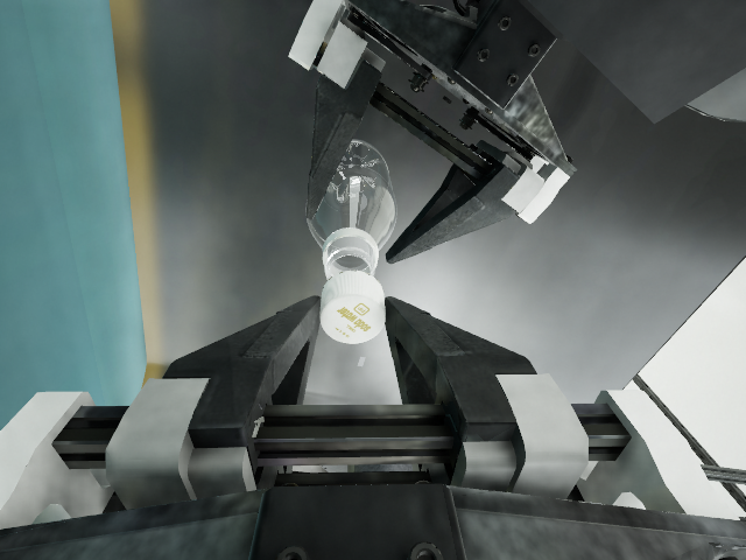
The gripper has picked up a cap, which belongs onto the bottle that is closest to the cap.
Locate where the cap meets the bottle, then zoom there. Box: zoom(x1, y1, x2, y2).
zoom(290, 200, 410, 320)
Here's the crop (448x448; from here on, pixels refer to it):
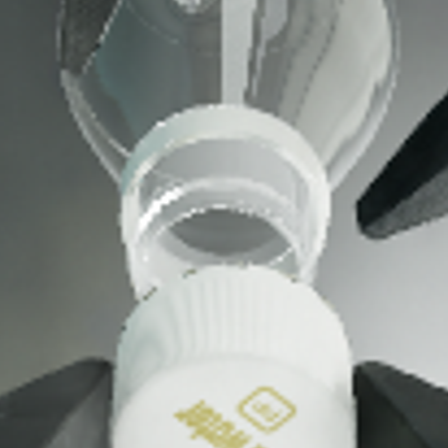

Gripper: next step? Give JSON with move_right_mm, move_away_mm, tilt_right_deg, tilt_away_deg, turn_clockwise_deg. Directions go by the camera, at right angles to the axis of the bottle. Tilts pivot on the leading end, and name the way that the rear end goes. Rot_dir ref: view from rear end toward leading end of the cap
{"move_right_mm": -1.9, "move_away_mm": -4.2, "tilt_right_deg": -1, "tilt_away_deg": -1, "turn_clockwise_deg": 0}

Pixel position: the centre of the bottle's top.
[222, 278]

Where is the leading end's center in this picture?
[233, 360]

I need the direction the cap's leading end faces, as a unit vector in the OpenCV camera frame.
[-0.05, -0.55, 0.83]

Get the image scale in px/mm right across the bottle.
7.3

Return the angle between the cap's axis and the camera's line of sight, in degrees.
36.3°

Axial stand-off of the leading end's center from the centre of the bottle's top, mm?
13.6 mm

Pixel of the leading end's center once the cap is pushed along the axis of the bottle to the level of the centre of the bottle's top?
[234, 304]
